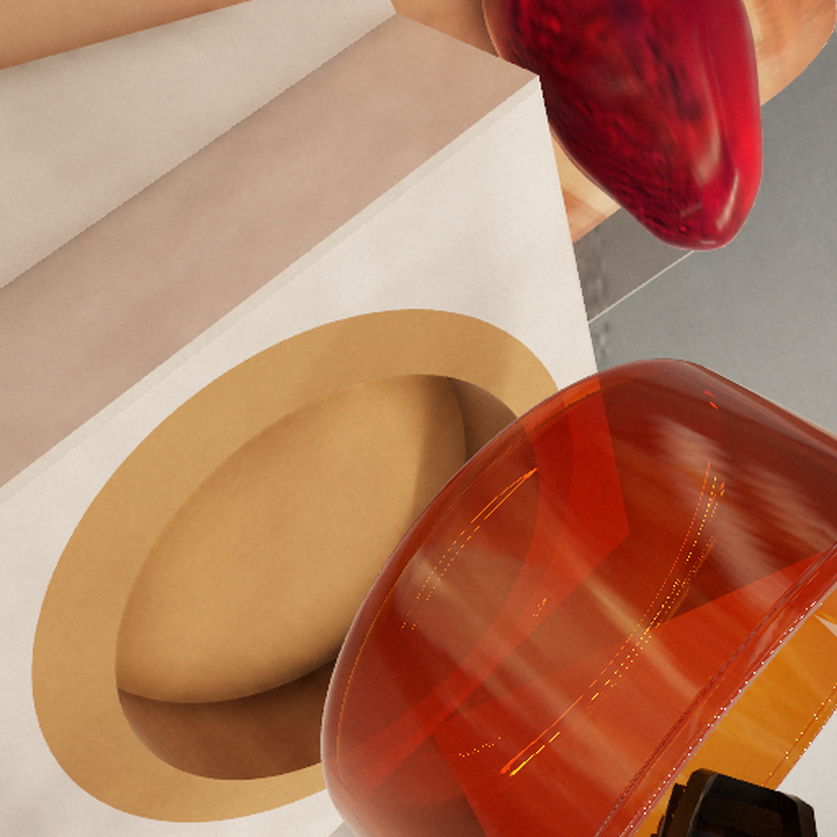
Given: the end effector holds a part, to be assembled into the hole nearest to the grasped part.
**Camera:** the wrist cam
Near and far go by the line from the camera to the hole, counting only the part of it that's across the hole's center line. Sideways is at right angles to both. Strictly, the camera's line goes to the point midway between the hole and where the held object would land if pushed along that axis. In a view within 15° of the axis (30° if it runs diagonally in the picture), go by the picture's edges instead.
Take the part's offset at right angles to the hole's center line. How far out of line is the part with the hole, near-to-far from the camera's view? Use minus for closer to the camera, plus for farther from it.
-11.8 mm

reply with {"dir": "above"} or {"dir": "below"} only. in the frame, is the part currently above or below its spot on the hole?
{"dir": "above"}

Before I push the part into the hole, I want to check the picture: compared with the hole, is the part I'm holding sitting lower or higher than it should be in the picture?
higher
